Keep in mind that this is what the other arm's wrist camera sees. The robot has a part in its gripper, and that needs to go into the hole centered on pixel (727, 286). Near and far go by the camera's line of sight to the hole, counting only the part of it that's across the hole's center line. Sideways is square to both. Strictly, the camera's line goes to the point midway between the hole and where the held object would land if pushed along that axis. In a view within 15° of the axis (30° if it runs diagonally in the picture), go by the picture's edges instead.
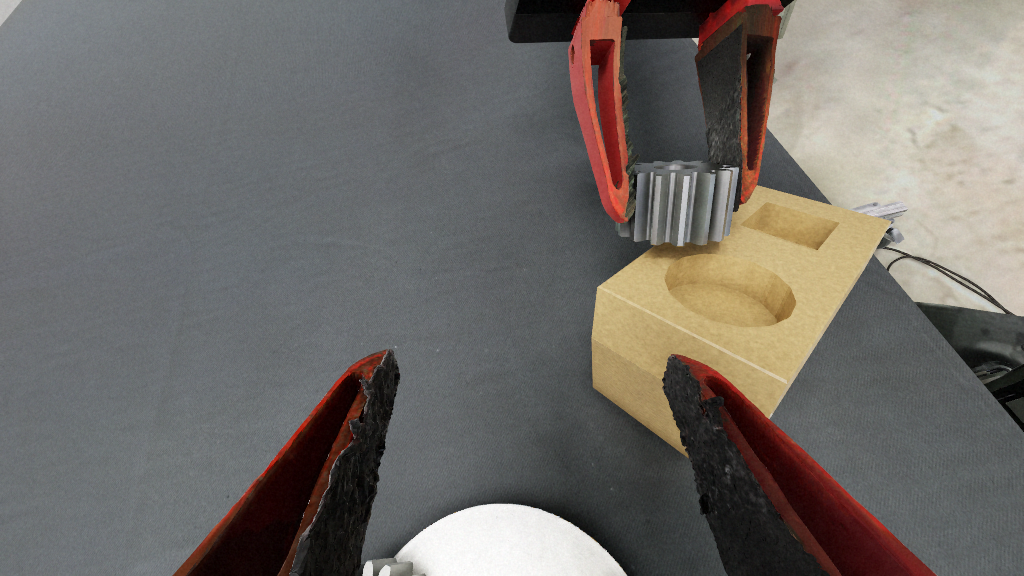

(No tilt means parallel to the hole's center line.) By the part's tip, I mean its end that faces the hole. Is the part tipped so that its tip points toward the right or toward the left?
Its tip points toward the right.
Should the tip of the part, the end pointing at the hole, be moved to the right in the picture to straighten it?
No
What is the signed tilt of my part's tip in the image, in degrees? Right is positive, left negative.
8°
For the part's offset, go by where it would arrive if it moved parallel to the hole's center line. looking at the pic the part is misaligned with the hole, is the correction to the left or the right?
to the right
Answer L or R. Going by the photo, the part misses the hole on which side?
L
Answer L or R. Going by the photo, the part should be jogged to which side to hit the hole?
R
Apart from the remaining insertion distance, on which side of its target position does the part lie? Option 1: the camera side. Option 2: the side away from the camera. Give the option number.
2
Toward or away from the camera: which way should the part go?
Toward the camera
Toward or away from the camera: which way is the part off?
Away from the camera
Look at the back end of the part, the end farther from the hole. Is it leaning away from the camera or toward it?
Away
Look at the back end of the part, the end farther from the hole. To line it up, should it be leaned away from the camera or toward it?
Toward it
